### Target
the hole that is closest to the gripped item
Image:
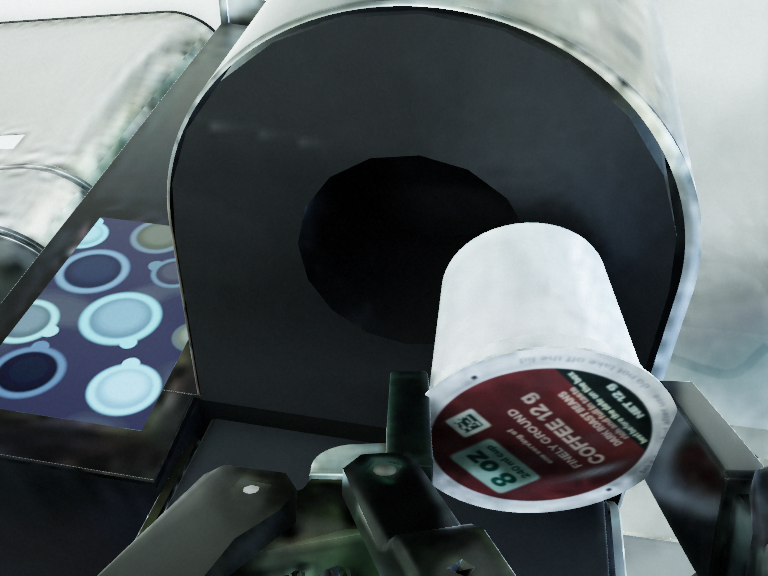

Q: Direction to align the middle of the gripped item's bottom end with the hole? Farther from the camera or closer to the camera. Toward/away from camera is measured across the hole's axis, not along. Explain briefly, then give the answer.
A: Leading end at (521,279), hole at (413,257)
Gap along the axis ≈ 5.6 mm
Pushed straight in, it lands at (522,264)
Its miss has a component of 9.5 px closer to the camera
Scale that way ≈ 3.36 px/mm
Offset = 9.5 / 3.36 = 2.8 mm
So: Farther
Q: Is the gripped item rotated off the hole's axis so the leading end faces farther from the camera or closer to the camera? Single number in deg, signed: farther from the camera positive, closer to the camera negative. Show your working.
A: If it were straight, the gripped item would be seen about 39° from end-on
It's seen about 43° from end-on
Its tail end leans 43 - 39 = 4° farther from the camera, so its leading end points closer to the camera
So: -4
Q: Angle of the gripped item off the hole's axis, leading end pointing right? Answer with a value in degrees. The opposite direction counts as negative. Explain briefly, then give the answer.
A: Leading end at (521,279)
30 mm back along its center line: (532,379)
If it were straight, that would be at (514,372)
The difference has a component of 19.6 px right
At about 5.03 px/mm, that's 19.6 / 5.03 = 3.9 mm
Its tail end leans asin(3.9 / 30) = 7° that way, so its leading end points left
So: -7
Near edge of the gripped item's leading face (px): (535,217)
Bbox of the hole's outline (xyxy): [299, 155, 531, 343]
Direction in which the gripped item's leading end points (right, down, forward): [0.04, -0.68, 0.73]
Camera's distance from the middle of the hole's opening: 20.1 cm
